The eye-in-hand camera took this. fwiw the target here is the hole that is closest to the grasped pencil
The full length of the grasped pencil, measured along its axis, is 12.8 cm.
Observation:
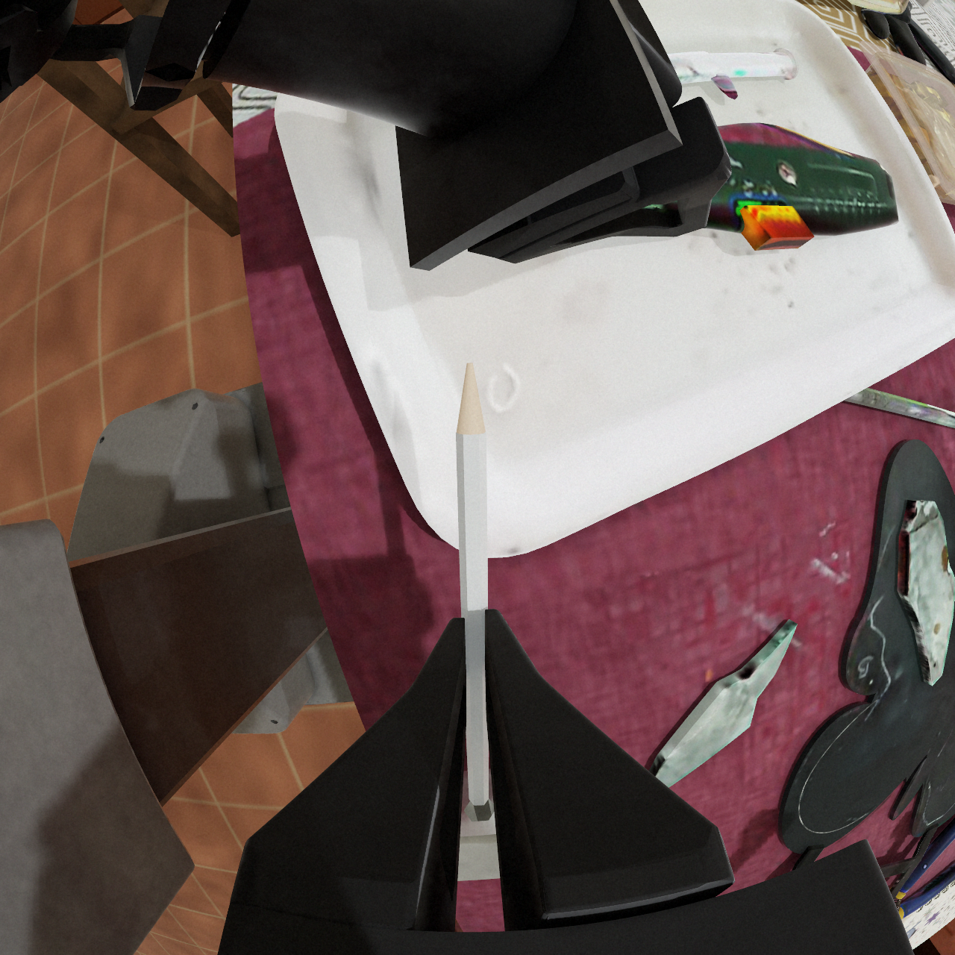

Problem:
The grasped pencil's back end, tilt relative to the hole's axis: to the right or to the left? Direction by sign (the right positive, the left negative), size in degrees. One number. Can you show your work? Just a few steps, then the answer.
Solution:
Leading end at (478, 798)
50 mm back along its center line: (476, 685)
If it were straight, that would be at (453, 687)
The difference has a component of 22.9 px to the right
At about 3.94 px/mm, that's 22.9 / 3.94 = 5.8 mm
Its back end leans asin(5.8 / 50) = 7° that way, so its leading end points to the left
Answer: 7
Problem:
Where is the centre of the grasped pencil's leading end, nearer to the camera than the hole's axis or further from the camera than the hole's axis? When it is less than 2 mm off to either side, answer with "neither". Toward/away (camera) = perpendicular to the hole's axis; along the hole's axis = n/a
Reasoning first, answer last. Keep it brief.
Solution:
Leading end at (478, 798), hole at (480, 809)
Gap along the axis ≈ 1.7 mm
Pushed straight in, it lands at (479, 801)
Its miss has a component of 7.6 px further from the camera
Scale that way ≈ 2.41 px/mm
Offset = 7.6 / 2.41 = 3.2 mm
Answer: Further
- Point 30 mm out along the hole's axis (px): (466, 751)
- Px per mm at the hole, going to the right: 3.2
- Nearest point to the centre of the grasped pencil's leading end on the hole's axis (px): (479, 806)
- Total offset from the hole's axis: 3.2 mm
